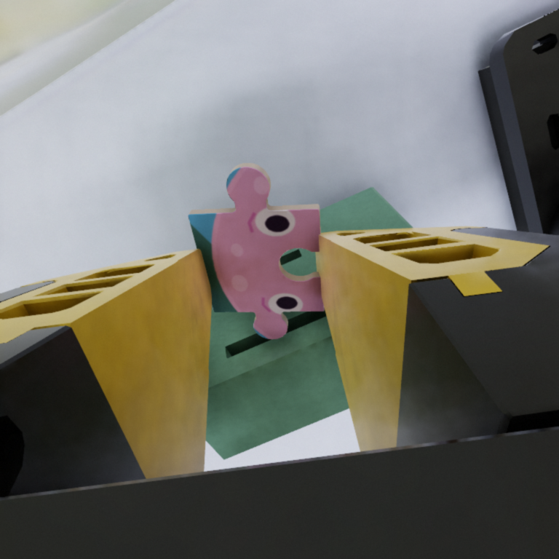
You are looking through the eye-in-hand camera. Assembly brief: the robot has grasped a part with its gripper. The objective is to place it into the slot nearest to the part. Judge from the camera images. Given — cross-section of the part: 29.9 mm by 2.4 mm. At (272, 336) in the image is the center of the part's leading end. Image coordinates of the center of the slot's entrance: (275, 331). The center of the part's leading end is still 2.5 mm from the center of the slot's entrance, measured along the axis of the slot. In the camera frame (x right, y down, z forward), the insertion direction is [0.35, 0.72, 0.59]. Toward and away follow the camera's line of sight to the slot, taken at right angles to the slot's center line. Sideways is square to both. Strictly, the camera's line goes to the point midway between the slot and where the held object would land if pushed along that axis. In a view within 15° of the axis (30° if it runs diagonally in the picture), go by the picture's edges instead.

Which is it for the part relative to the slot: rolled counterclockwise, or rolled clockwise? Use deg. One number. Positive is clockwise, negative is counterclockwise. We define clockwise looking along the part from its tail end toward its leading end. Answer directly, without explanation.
17
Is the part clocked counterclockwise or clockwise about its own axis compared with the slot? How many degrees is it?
clockwise, 17°
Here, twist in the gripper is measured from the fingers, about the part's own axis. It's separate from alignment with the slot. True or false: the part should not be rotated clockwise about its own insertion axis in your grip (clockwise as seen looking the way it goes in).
True
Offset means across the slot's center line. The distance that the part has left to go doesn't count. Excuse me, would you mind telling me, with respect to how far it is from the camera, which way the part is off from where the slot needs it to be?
Too near the camera
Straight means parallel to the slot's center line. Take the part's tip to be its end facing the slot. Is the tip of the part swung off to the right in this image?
No.
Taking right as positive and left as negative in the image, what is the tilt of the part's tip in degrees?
-14°
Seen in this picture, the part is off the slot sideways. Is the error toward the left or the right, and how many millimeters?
Toward the left, 2 mm
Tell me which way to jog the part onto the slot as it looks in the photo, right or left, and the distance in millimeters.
Right, 2 millimeters
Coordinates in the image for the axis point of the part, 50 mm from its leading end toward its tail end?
(245, 168)
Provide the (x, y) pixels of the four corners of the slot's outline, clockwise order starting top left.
(225, 346), (324, 304), (329, 315), (226, 358)
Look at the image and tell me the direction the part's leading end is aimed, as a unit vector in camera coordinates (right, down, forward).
[0.10, 0.79, 0.60]
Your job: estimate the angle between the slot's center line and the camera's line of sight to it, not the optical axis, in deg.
48°
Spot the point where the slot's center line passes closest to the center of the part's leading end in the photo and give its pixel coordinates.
(272, 325)
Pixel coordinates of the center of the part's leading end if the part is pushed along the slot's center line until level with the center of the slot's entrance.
(275, 342)
